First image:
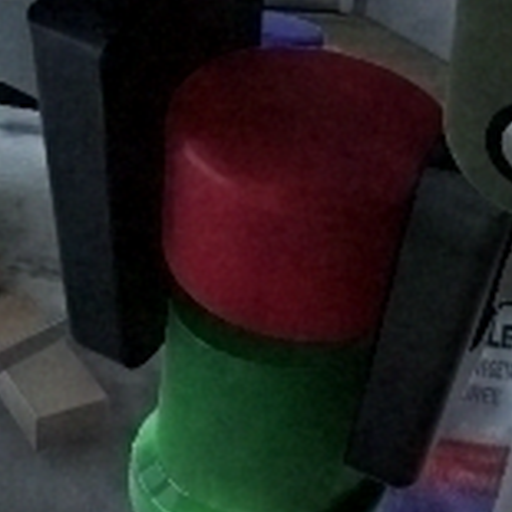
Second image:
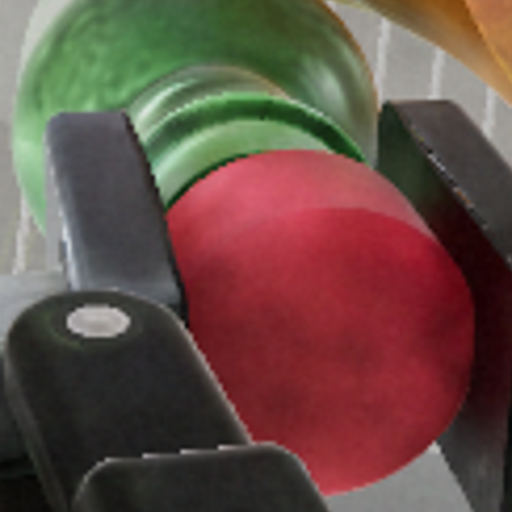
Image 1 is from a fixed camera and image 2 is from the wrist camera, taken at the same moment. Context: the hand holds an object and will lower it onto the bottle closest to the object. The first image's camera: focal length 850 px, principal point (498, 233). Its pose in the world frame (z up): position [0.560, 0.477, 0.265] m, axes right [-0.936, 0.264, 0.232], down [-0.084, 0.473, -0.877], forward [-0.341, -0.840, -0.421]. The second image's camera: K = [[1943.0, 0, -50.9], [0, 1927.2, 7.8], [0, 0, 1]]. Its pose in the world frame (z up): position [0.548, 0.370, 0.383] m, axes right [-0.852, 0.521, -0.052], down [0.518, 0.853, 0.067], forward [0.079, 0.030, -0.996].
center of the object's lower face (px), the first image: (304, 243)
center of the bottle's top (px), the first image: (290, 300)
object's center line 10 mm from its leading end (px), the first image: (320, 157)
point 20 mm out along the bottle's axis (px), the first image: (321, 101)
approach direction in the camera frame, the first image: [-0.23, 0.88, 0.42]
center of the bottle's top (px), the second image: (270, 273)
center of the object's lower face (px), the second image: (283, 285)
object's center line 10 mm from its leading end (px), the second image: (314, 339)
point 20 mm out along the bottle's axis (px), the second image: (301, 328)
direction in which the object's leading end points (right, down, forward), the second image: [-0.07, -0.28, 0.96]
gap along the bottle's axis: 6.2 mm
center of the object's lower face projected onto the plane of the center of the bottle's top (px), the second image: (274, 270)
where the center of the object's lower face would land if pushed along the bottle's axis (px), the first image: (295, 300)
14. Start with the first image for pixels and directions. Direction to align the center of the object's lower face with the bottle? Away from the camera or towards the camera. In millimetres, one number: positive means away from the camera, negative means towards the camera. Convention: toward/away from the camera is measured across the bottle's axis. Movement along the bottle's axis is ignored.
-0.1
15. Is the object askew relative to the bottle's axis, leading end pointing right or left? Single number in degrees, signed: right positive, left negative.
-1.3
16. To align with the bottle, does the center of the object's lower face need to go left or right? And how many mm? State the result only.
0.4 mm left
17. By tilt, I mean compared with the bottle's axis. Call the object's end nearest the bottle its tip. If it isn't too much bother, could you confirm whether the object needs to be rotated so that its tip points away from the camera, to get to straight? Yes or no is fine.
No
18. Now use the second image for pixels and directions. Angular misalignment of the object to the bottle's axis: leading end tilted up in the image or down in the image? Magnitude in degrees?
12.3 deg up
